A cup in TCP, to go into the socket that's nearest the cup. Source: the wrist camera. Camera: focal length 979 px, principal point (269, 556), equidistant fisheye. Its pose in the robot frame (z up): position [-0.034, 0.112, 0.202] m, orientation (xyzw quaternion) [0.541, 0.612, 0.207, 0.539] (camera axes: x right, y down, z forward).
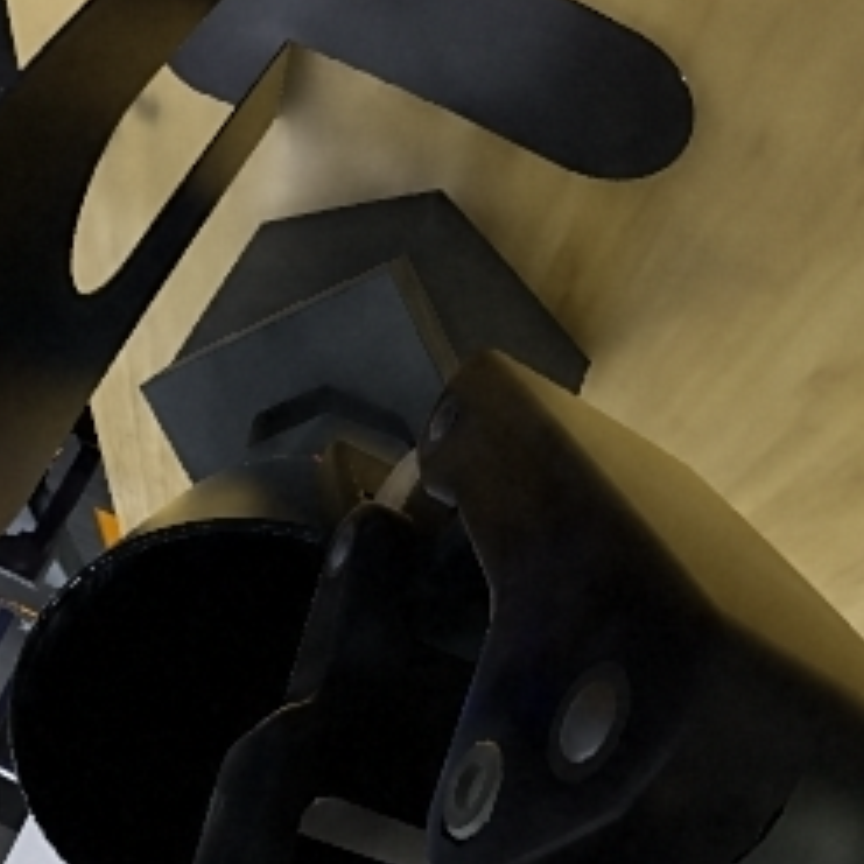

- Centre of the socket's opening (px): (333, 485)
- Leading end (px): (333, 515)
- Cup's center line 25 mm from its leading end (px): (324, 545)
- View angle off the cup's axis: 18°
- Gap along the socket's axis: 16.2 mm
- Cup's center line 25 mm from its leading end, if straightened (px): (306, 557)
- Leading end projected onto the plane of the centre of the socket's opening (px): (348, 491)
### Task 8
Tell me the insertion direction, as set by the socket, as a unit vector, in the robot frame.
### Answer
[0.59, -0.14, -0.79]
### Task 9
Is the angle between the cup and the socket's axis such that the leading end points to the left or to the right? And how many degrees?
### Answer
Left, 10°
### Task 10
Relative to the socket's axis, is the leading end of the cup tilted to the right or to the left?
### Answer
Left
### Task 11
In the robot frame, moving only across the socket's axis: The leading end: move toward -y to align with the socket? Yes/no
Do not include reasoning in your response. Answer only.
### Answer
Yes
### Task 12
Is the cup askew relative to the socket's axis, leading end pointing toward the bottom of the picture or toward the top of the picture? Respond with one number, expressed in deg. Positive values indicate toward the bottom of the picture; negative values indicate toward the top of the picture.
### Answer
9
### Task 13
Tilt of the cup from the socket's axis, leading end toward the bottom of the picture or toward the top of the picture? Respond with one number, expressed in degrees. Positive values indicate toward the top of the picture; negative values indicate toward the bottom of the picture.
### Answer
-9
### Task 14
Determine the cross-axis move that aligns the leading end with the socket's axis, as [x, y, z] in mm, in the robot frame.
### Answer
[-0.7, -4.5, 0.2]
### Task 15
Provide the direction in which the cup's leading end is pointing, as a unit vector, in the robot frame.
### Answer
[0.70, -0.28, -0.65]
